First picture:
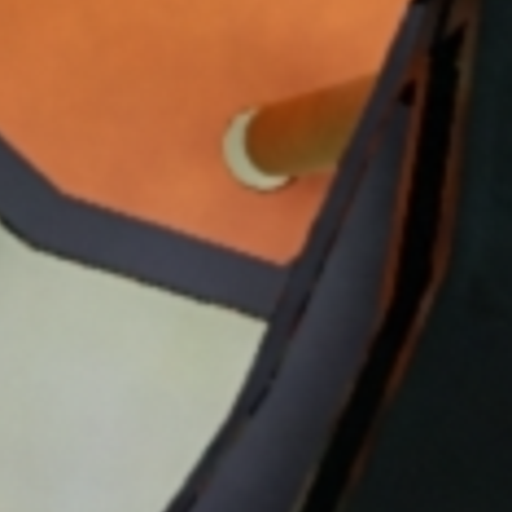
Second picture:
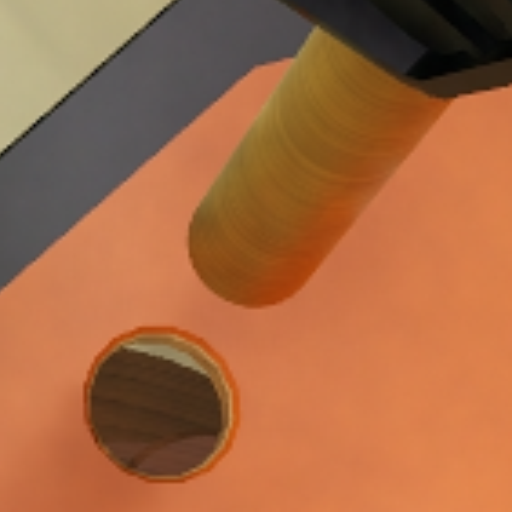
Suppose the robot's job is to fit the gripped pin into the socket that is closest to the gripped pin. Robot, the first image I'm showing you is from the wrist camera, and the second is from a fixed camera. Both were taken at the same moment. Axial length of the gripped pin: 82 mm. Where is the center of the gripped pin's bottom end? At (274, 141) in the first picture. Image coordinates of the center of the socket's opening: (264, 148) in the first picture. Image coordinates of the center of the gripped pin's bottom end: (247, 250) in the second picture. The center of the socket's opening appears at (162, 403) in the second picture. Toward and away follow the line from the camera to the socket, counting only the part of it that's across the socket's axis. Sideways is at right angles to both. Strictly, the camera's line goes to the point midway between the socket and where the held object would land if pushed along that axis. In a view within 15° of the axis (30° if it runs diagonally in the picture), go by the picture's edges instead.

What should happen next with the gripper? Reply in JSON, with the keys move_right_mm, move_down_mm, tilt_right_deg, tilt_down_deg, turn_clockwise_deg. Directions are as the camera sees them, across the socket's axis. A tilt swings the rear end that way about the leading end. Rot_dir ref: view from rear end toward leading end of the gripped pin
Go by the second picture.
{"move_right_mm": 0.0, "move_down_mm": 4.7, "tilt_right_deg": 5, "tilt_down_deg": 0, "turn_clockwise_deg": 0}
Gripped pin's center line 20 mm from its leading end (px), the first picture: (333, 127)
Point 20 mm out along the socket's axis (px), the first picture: (308, 122)
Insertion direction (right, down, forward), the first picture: [-0.26, 0.13, 0.96]
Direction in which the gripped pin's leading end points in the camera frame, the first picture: [-0.30, 0.06, 0.95]
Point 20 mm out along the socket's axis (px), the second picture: (245, 327)
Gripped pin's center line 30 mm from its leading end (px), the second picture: (357, 99)
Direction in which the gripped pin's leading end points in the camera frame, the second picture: [-0.13, 0.23, 0.96]
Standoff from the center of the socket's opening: 20.8 mm
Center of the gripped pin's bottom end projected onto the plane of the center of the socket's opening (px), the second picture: (160, 335)
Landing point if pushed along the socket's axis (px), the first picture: (231, 166)

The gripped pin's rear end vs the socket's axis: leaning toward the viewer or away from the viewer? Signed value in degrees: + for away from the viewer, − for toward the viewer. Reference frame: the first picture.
0
